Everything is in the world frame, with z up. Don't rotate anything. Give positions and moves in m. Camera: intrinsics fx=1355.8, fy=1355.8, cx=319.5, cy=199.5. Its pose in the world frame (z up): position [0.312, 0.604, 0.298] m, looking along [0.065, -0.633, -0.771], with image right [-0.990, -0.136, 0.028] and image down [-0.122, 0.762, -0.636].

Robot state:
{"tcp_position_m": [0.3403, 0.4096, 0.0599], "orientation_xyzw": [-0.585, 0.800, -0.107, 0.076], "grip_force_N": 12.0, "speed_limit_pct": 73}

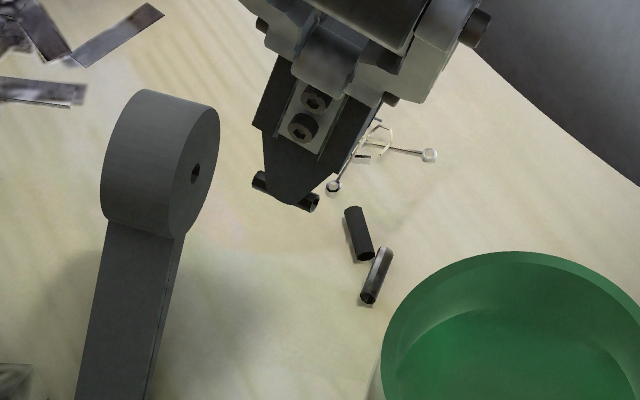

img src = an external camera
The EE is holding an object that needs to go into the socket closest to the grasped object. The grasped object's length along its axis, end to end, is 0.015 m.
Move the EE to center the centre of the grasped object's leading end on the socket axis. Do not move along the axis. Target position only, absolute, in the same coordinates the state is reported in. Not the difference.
[0.3398, 0.4070, 0.0521]

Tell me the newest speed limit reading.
73%

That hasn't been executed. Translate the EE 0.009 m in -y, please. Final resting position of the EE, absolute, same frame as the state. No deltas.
[0.3403, 0.4006, 0.0599]
